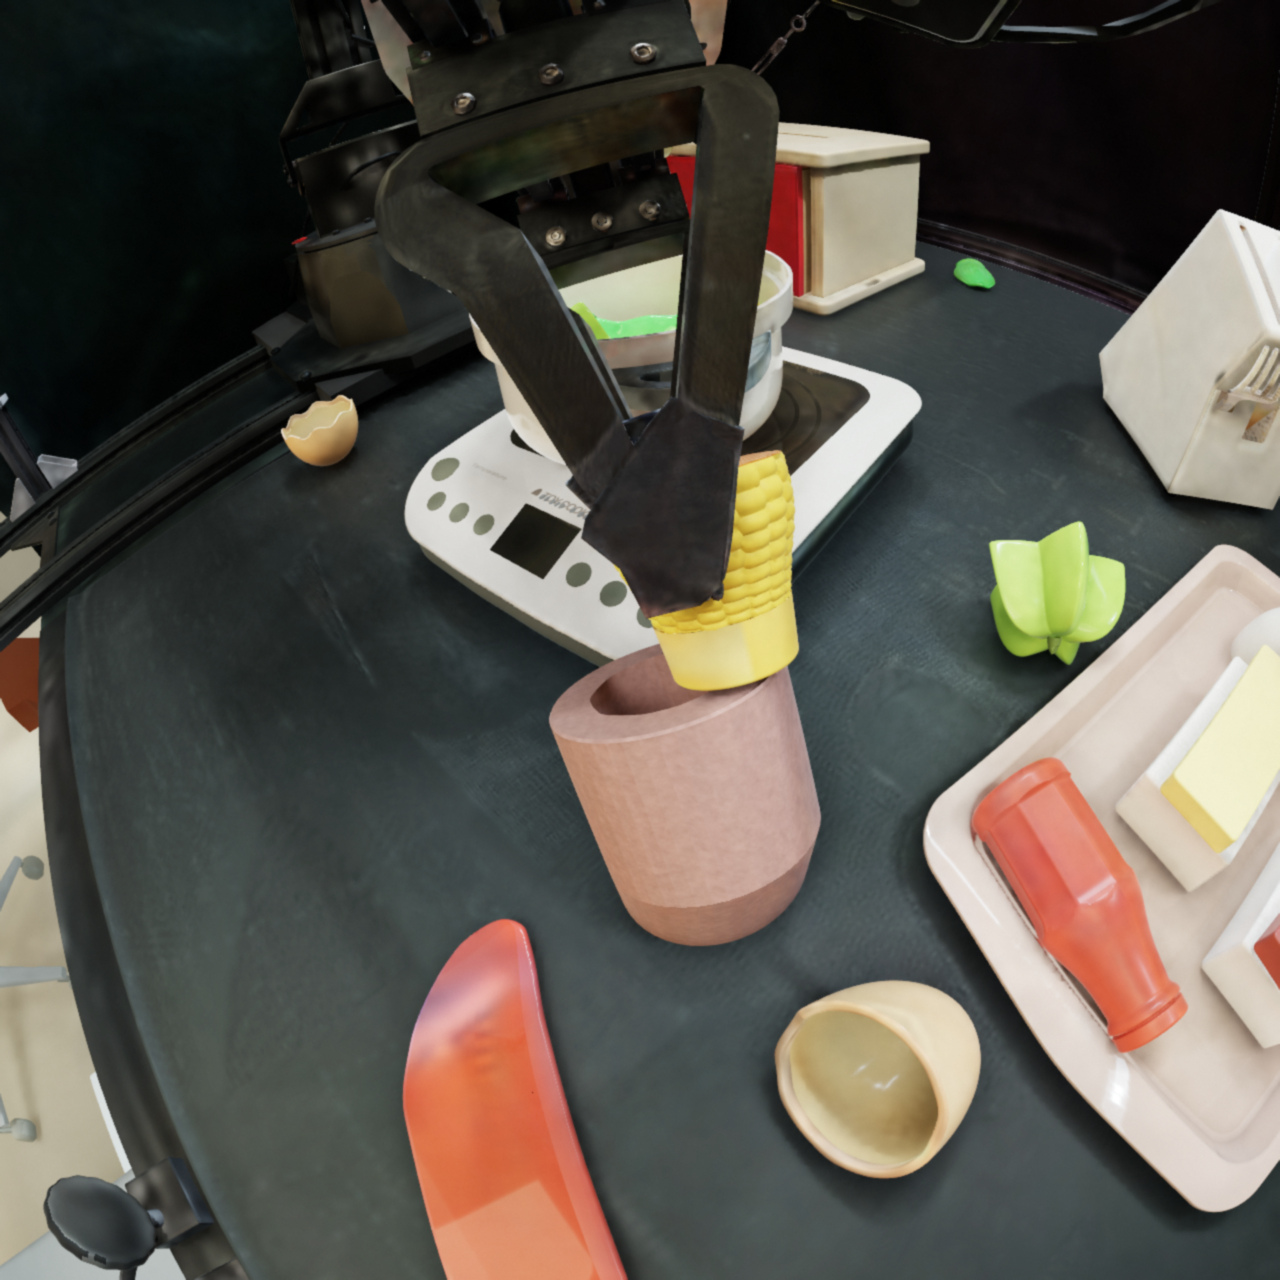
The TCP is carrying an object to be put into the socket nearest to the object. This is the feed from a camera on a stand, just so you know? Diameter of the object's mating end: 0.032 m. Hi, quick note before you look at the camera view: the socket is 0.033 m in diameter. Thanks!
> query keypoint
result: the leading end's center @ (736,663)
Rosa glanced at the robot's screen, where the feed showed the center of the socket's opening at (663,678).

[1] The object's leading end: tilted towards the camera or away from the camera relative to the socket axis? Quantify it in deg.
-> 1° towards
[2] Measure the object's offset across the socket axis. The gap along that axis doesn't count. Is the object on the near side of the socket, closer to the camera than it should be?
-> Yes
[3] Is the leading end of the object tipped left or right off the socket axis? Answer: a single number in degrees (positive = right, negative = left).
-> -1
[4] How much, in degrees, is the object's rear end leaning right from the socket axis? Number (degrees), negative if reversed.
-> 1
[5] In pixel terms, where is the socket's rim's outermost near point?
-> (668,708)
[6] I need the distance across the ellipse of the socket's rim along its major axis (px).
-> 154
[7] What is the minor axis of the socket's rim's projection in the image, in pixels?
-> 54
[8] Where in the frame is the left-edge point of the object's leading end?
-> (674,681)
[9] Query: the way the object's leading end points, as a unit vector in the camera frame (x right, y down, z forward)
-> [0.28, 0.92, 0.27]
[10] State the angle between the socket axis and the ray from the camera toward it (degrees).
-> 70
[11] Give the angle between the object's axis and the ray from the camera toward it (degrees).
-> 70
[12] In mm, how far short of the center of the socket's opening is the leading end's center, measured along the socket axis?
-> 1.2 mm
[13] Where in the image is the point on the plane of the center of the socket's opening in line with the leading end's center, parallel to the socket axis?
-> (738,669)
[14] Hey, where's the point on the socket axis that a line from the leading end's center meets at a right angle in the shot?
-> (662,673)
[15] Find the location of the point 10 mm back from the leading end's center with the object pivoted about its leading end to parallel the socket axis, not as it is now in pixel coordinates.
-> (723,617)
